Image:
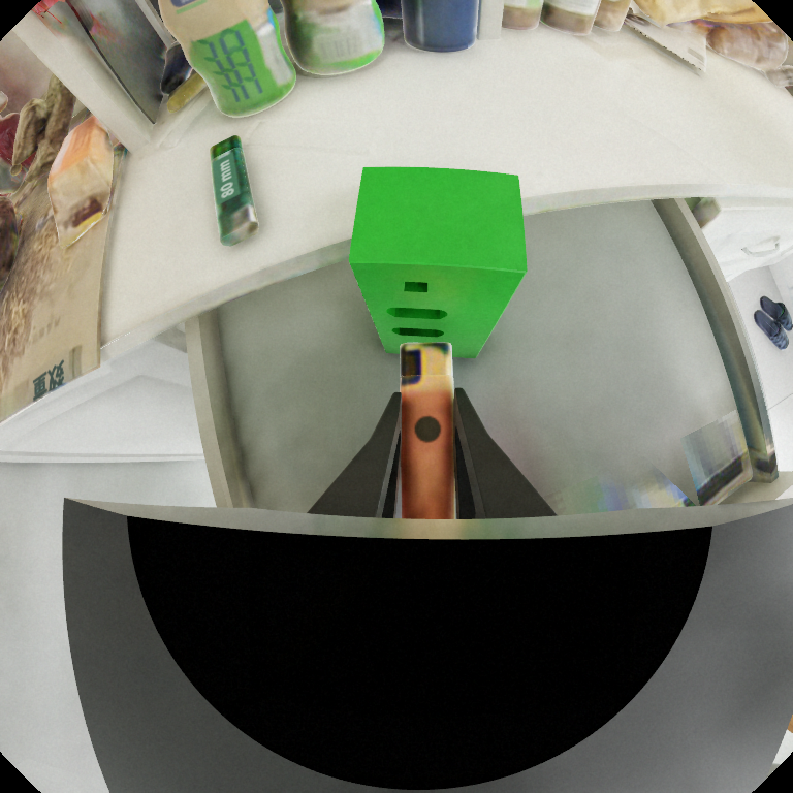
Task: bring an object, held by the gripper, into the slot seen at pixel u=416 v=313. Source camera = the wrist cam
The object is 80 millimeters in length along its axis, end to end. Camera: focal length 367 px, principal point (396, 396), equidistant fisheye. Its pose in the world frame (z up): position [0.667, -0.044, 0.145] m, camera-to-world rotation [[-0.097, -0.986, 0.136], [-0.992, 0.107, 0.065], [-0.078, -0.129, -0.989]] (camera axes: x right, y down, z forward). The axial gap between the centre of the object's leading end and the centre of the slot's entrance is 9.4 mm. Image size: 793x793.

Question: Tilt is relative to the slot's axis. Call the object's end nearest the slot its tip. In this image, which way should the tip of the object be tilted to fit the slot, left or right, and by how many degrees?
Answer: Right, 4.9 degrees
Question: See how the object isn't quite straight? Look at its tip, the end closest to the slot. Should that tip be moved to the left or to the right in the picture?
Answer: Right
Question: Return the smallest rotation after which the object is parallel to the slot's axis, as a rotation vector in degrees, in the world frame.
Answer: [0, 1, -5]
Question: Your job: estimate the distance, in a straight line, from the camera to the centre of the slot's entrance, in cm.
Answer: 15.0 cm
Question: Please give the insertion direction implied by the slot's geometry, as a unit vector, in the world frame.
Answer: [0.99, -0.17, 0.00]
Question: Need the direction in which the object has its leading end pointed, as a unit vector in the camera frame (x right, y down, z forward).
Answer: [-0.01, -0.99, 0.11]
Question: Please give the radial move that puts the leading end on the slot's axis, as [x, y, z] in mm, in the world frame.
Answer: [0.7, 4.0, 12.3]
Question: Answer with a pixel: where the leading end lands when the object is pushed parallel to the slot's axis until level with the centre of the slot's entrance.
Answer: (426, 323)
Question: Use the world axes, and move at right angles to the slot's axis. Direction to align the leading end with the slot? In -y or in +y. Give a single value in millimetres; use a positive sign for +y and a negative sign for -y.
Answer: 4
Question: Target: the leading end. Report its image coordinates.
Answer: (425, 344)
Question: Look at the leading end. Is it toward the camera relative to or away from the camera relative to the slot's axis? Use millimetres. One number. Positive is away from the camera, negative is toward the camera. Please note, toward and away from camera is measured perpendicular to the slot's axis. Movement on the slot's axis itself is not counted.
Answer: 12
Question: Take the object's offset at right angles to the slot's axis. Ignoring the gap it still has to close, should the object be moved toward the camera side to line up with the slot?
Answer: Yes
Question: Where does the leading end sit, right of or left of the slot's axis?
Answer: Right
